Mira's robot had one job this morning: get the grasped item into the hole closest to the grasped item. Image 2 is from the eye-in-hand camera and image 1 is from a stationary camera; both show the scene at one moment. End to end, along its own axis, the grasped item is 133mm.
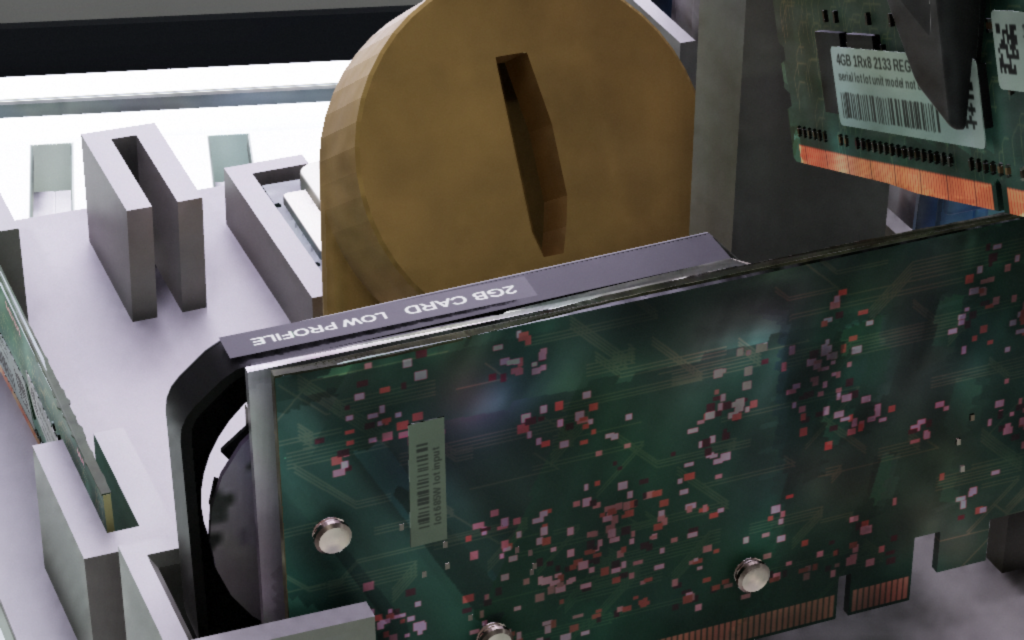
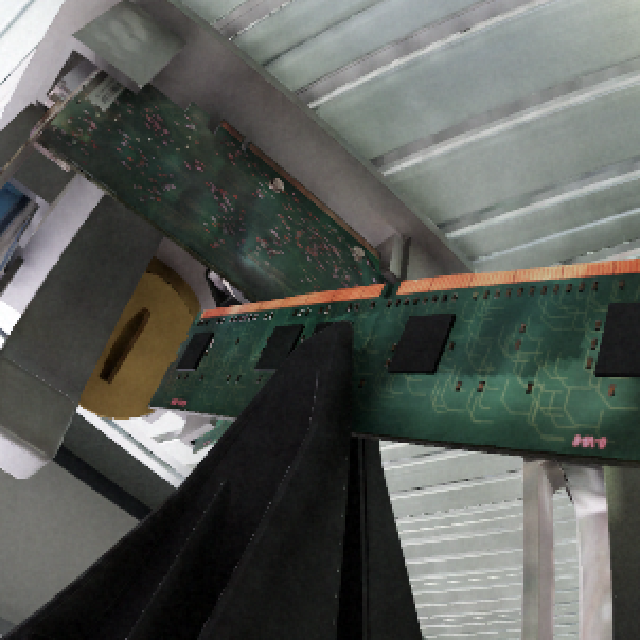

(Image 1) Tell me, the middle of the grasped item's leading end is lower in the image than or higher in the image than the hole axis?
Higher

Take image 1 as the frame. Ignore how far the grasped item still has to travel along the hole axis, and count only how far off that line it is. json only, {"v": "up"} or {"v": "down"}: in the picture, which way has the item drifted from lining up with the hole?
{"v": "up"}

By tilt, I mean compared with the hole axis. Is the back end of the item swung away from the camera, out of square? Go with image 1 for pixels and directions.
No

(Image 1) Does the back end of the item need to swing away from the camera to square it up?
Yes

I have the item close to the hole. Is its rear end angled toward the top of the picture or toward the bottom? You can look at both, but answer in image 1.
Bottom

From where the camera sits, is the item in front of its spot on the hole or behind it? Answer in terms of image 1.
behind
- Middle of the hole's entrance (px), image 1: (537, 154)
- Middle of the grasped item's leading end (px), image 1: (783, 53)
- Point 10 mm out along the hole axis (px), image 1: (557, 146)
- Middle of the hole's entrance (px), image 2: (124, 343)
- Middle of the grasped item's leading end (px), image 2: (175, 359)
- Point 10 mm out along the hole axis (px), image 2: (128, 344)
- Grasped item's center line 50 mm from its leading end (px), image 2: (288, 356)
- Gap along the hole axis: 96 mm
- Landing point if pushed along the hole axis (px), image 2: (116, 344)
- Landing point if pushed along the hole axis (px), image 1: (548, 140)

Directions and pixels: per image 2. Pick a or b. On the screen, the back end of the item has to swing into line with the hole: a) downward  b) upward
a

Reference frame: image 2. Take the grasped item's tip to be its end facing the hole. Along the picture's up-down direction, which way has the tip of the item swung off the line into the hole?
Downward
